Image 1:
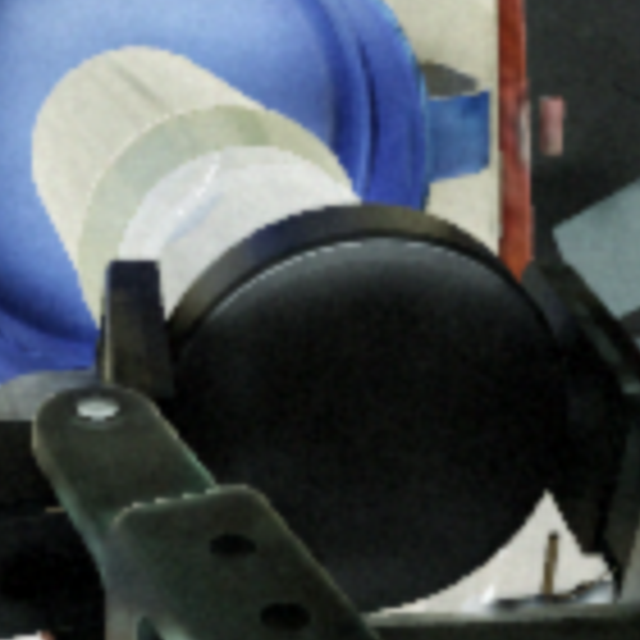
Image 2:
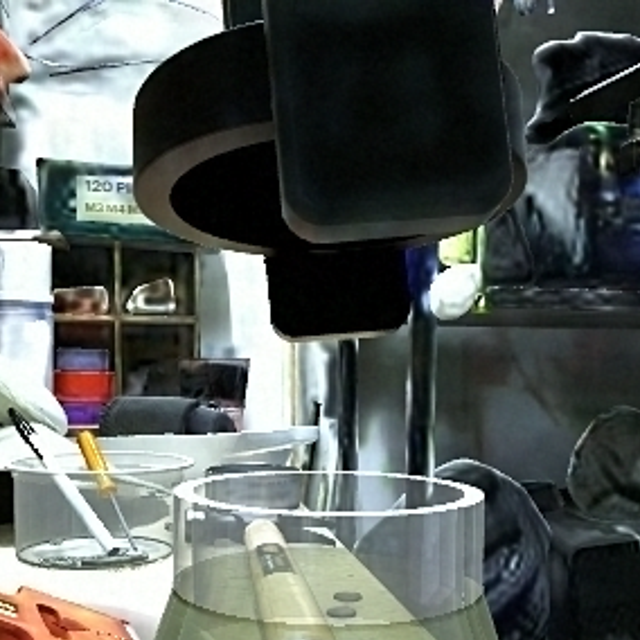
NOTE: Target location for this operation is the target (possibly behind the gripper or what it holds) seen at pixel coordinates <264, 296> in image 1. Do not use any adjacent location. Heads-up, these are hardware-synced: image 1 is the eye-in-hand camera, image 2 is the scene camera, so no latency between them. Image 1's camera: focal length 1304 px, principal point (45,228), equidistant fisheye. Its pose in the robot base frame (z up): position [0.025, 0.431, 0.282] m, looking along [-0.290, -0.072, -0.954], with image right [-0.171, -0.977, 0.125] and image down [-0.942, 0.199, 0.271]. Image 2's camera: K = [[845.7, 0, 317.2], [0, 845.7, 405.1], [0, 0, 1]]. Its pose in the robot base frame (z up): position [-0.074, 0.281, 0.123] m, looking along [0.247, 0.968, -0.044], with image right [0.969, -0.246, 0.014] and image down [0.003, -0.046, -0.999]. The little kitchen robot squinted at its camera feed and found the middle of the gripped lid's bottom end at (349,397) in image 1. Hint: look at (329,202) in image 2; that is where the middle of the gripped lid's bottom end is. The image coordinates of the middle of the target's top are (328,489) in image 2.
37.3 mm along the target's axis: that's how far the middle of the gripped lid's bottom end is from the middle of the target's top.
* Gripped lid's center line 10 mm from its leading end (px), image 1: (364,434)
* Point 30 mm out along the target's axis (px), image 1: (329,372)
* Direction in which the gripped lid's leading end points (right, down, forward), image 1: [0.04, -0.31, 0.95]
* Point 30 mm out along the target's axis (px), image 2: (332,259)
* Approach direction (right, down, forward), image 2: [-0.01, 1.00, 0.04]
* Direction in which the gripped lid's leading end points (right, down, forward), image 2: [0.03, 0.99, -0.12]
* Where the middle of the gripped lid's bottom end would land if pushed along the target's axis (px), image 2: (325,489)
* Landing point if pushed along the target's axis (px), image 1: (264,299)
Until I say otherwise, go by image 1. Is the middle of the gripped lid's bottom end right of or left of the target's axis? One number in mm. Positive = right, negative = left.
0.1
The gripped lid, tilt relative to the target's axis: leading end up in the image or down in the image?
Up
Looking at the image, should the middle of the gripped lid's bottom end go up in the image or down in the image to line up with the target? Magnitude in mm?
0.4 mm up
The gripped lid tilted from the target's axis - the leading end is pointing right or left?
Right
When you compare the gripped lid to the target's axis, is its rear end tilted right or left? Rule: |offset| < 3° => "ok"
Left
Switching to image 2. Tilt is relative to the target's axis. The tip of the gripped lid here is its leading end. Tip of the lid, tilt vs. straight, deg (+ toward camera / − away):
9°
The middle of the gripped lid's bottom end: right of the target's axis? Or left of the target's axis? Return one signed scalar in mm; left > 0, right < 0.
0.4
